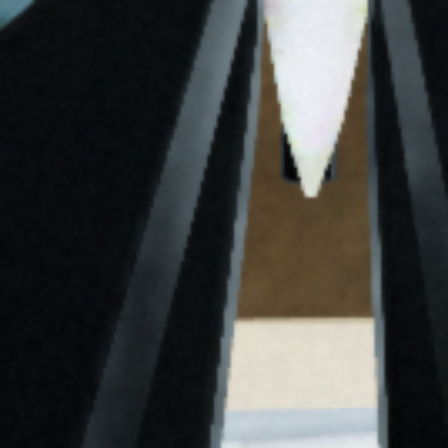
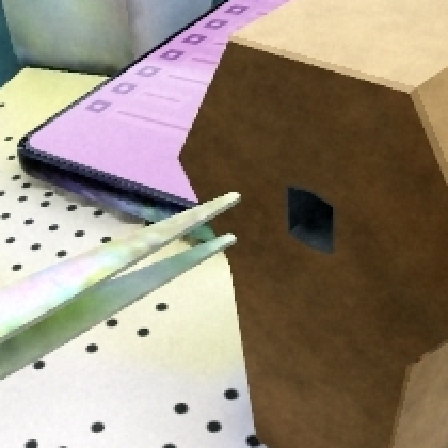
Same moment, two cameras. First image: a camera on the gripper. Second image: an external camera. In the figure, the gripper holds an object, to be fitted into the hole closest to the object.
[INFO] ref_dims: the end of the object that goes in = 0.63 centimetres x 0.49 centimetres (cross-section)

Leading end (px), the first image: (311, 169)
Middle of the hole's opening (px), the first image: (308, 152)
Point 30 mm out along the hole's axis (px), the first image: (313, 41)
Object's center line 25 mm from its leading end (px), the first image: (313, 109)
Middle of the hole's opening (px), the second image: (310, 219)
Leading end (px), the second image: (234, 217)
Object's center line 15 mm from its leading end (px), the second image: (133, 266)
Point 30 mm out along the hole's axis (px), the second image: (126, 348)
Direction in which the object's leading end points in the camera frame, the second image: [0.82, -0.39, 0.43]
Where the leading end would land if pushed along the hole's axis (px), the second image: (308, 167)
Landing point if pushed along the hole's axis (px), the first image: (309, 210)
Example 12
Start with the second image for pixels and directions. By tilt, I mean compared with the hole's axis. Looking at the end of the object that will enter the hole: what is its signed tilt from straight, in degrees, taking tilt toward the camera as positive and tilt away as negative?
-7°
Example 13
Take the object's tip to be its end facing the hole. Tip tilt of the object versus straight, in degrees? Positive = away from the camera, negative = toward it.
+7°
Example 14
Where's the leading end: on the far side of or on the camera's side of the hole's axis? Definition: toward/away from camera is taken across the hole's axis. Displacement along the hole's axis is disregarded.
Camera's side
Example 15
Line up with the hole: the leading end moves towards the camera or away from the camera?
Away
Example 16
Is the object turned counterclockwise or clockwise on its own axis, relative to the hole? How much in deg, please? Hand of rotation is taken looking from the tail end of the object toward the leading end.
2° clockwise
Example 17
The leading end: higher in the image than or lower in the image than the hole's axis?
Higher
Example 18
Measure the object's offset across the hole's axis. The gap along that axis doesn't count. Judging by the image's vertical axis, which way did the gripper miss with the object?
Up
